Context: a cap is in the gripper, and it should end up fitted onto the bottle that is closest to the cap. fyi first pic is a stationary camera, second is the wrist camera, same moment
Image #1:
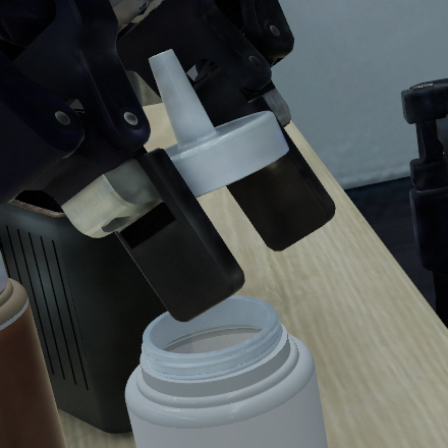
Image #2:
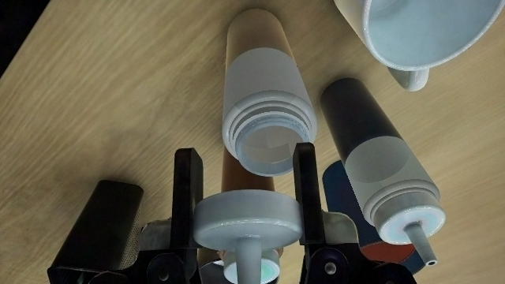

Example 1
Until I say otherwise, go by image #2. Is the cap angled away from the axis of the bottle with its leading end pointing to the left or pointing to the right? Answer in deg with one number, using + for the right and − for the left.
+2

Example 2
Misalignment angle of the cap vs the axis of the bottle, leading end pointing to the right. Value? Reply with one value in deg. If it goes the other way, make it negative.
+2

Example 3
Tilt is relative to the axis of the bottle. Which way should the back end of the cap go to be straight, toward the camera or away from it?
Toward the camera, by 17°.
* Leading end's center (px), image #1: (215, 180)
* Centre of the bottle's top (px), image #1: (209, 324)
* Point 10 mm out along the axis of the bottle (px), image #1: (202, 288)
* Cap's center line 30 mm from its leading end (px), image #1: (166, 66)
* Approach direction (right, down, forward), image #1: [0.13, 0.92, 0.38]
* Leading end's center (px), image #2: (247, 210)
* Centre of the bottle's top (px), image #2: (272, 151)
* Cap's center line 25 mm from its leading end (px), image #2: (249, 282)
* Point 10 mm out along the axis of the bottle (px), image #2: (275, 166)
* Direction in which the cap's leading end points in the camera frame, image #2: [-0.03, -0.83, 0.56]
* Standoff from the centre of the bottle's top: 33 mm
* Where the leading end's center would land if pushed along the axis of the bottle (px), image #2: (245, 153)
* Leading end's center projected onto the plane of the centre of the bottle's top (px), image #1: (237, 302)

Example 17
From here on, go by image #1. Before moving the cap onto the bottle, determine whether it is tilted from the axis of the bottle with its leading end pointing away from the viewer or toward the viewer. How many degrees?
Toward, 12°

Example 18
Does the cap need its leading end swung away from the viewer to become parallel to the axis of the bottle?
Yes

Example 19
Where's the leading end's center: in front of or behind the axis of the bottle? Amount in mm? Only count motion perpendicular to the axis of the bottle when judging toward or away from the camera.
Behind, 10 mm

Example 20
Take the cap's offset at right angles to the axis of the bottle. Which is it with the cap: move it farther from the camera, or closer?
Move it closer to the camera, 10 mm.
